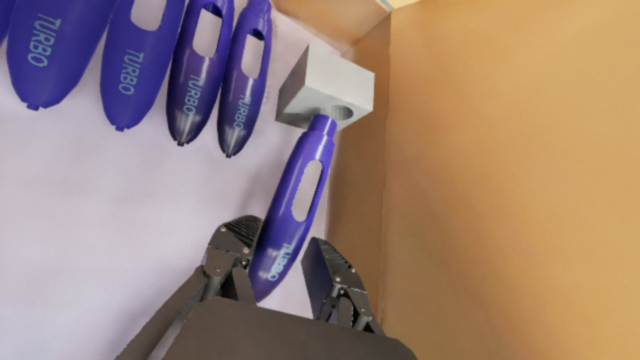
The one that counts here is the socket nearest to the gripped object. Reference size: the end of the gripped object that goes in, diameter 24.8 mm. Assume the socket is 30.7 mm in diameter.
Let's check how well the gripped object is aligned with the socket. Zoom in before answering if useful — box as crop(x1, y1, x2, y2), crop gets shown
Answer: crop(230, 40, 420, 230)
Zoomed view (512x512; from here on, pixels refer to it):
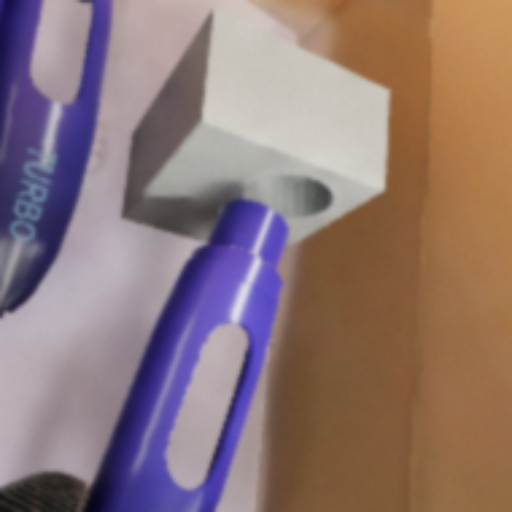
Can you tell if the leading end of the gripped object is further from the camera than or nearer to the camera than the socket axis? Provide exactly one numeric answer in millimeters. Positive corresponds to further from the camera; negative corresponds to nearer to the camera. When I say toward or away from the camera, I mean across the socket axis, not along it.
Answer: -3.5
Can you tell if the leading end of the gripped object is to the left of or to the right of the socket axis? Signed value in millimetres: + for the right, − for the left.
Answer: -10.6
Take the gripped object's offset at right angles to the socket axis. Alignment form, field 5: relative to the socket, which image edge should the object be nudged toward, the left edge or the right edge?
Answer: Right edge
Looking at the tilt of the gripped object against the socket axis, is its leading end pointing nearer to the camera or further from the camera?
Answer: further
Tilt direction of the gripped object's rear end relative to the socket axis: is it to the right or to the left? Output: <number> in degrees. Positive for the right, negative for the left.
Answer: -14
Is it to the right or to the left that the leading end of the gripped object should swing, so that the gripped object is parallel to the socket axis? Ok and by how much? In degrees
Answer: left, 14°
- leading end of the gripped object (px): [255, 219]
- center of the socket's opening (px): [288, 197]
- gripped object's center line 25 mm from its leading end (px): [231, 284]
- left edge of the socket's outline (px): [243, 194]
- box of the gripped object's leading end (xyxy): [221, 197, 289, 239]
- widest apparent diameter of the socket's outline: 90 px
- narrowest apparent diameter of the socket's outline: 43 px
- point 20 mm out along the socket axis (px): [284, 251]
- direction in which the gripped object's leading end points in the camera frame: [0.32, -0.92, 0.25]
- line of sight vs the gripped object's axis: 62°
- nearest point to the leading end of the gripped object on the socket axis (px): [285, 226]
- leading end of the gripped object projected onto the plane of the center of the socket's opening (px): [257, 190]
